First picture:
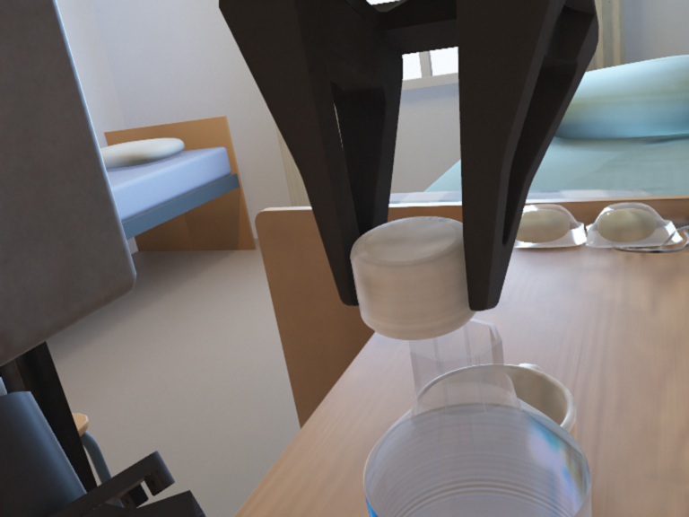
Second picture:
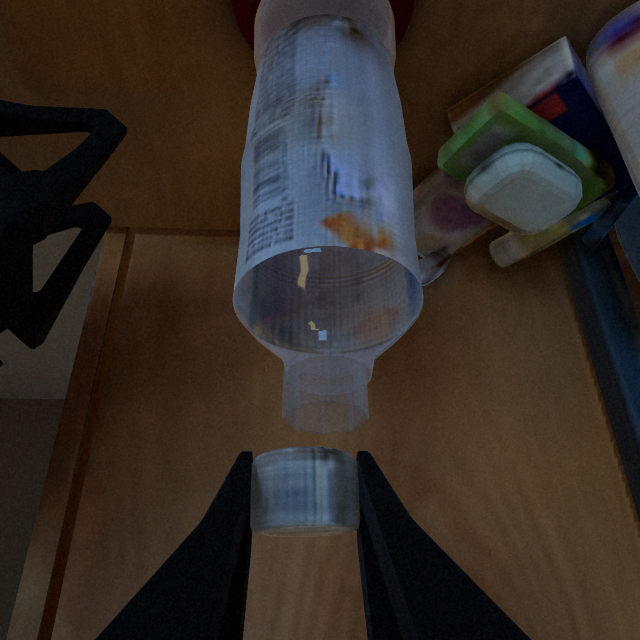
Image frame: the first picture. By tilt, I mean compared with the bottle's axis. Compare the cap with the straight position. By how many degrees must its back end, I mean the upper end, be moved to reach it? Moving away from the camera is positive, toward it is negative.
+7°
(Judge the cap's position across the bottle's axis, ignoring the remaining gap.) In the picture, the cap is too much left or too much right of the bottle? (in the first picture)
Too much left
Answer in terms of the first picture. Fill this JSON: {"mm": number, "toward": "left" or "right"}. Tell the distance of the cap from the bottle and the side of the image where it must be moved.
{"mm": 7, "toward": "right"}
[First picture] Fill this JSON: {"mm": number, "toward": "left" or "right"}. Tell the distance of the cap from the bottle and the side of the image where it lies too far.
{"mm": 7, "toward": "left"}
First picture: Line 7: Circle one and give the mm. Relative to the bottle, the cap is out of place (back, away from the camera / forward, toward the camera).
Forward, toward the camera, 2 mm
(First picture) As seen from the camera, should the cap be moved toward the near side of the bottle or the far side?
far
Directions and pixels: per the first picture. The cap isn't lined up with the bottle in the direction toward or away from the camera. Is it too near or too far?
Too near
